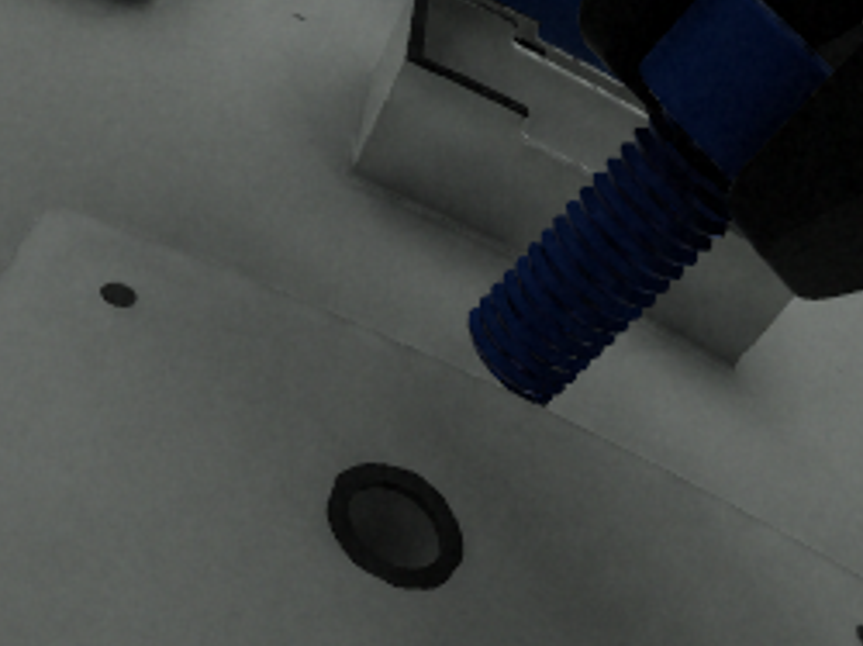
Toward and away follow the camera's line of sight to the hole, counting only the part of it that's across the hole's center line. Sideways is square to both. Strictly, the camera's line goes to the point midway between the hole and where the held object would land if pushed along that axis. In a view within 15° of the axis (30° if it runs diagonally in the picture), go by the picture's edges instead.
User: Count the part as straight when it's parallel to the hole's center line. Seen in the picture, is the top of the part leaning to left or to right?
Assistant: right
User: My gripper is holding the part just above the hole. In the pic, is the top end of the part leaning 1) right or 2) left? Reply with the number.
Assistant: 1
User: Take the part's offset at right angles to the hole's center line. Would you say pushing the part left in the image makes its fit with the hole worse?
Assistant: Yes
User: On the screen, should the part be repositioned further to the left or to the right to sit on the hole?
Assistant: It should be repositioned further to the right.
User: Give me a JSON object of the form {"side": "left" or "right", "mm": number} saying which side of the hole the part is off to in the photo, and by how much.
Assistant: {"side": "left", "mm": 0.6}
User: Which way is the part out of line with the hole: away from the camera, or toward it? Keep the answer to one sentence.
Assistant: It is out of line toward the camera.
